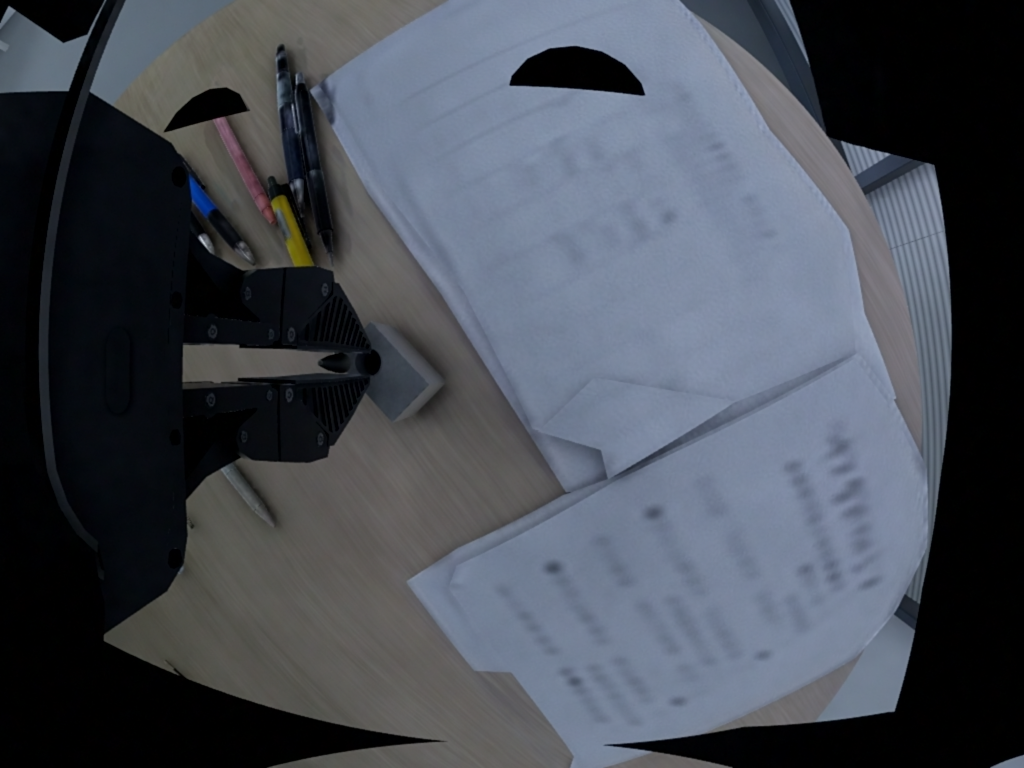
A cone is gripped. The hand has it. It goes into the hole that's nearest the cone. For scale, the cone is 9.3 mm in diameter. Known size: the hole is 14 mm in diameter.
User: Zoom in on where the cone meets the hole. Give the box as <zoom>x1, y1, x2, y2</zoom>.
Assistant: <zoom>300, 310, 410, 420</zoom>
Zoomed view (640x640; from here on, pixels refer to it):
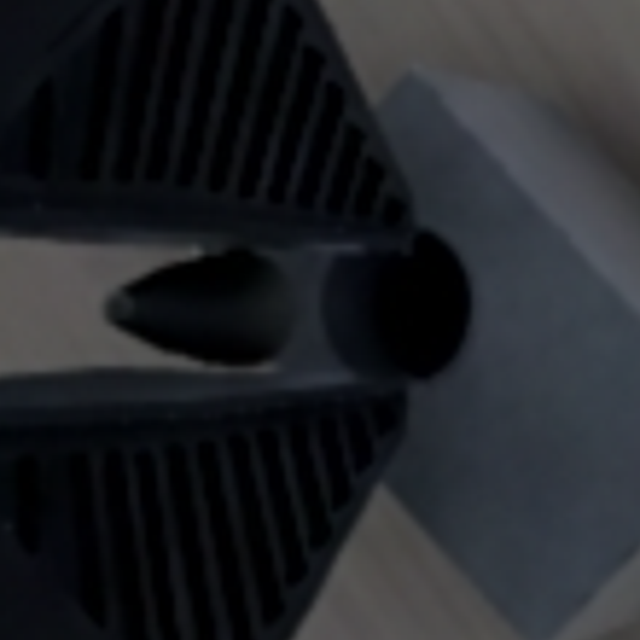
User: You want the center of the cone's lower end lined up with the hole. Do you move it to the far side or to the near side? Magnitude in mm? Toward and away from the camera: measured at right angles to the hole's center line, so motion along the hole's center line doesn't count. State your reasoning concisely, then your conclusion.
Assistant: Leading end at x=245, y=310, hole at x=395, y=304
Gap along the axis ≈ 15.9 mm
Pushed straight in, it lands at x=326, y=310
Its miss has a component of 68.2 px to the far side
Scale that way ≈ 10.7 px/mm
Offset = 68.2 / 10.7 = 6.4 mm
=> near side, 6.4 mm
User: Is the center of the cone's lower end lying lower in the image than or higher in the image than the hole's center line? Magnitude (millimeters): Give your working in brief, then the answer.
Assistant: Leading end at x=245, y=310, hole at x=395, y=304
Gap along the axis ≈ 15.9 mm
Pushed straight in, it lands at x=326, y=310
Its miss has a component of 7.1 px toward the bottom of the picture
Scale that way ≈ 11.88 px/mm
Offset = 7.1 / 11.88 = 0.6 mm
=> lower, 0.6 mm
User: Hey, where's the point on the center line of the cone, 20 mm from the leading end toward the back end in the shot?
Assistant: x=115, y=308
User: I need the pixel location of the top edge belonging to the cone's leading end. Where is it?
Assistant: x=246, y=251
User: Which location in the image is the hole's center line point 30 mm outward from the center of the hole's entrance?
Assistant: x=239, y=302
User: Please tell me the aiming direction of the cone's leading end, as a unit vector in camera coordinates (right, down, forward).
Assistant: [0.14, -0.03, 0.99]
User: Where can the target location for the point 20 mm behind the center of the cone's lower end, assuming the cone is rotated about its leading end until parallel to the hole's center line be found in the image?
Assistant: x=127, y=309
